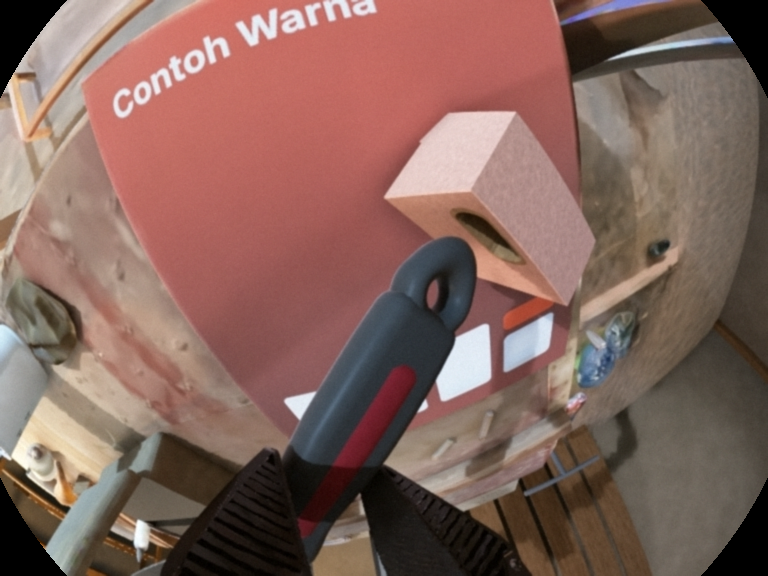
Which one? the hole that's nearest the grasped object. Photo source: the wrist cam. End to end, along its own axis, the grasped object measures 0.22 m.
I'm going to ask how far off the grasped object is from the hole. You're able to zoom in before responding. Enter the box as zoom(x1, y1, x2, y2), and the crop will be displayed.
zoom(190, 80, 640, 530)
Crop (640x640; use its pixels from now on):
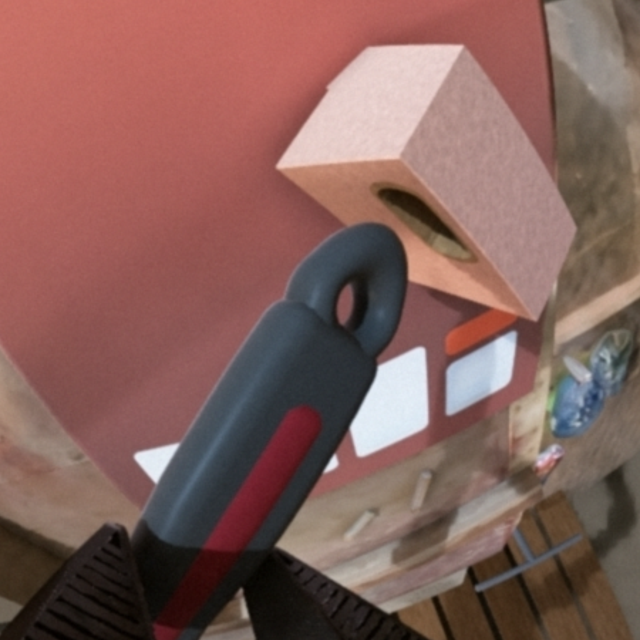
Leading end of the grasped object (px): (387, 229)
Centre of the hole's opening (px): (425, 225)
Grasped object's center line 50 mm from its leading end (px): (275, 425)
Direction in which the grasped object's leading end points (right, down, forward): [0.51, -0.84, 0.20]
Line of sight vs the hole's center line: 70°
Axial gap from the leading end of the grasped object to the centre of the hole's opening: 5.8 mm
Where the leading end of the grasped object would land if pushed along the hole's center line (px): (399, 208)
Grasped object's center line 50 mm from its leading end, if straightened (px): (270, 415)
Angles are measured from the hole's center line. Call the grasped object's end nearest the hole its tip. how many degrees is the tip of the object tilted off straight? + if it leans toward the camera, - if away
-10°
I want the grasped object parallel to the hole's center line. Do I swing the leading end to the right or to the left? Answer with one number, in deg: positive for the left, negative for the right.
-3
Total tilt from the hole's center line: 10°
